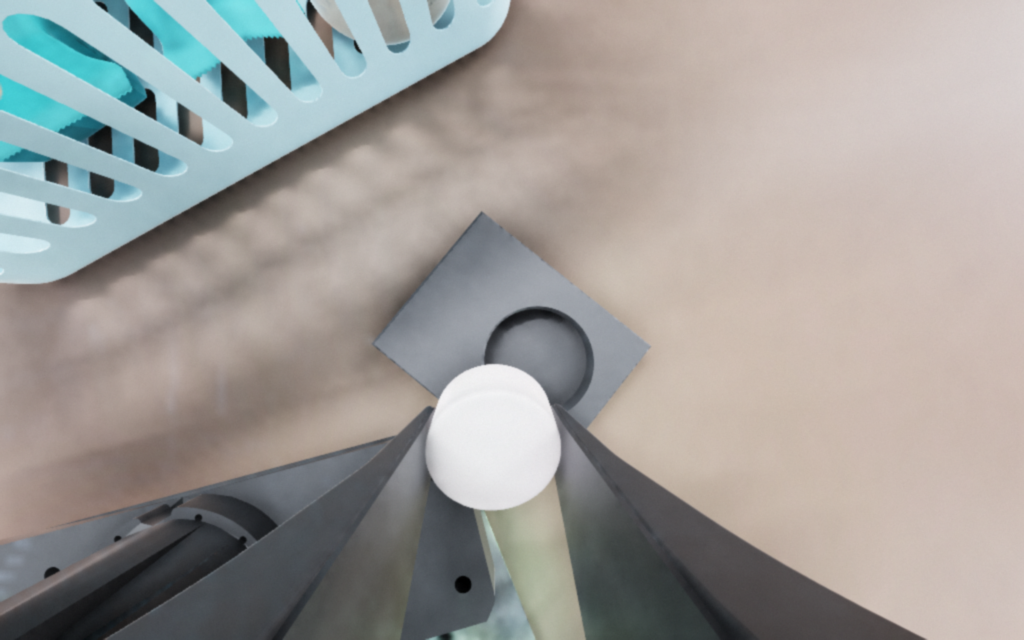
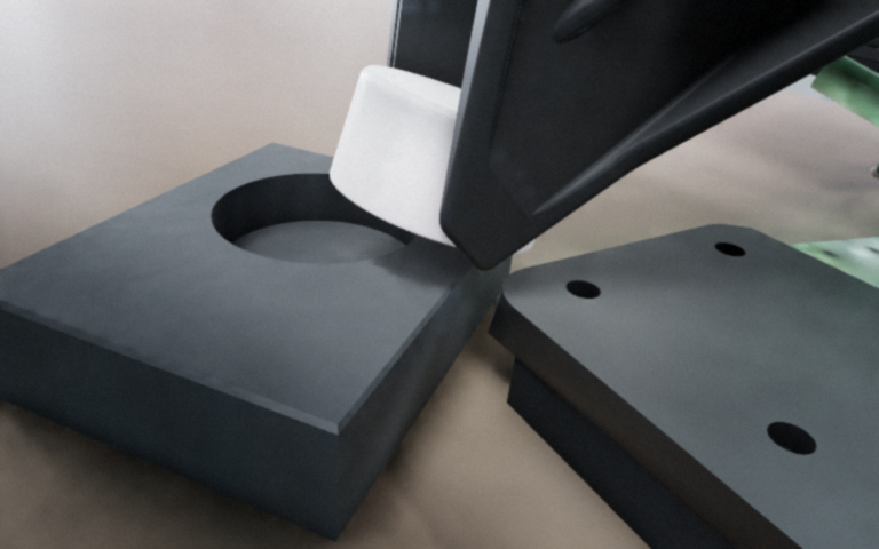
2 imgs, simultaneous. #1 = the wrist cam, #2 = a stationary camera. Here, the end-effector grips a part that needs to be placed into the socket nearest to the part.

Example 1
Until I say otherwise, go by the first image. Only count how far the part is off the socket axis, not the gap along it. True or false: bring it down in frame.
False

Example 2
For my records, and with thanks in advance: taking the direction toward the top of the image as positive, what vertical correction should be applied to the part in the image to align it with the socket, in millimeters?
+18.2 mm

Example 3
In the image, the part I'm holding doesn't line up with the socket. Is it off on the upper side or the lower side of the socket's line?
lower

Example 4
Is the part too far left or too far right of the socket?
left

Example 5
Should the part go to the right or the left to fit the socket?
It should go to the right.

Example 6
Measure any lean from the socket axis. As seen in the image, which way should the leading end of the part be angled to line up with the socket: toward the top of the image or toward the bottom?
bottom

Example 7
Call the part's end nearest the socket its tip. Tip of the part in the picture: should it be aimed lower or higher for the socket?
lower

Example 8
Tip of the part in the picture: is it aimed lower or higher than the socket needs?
higher

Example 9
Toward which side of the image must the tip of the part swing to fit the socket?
Right
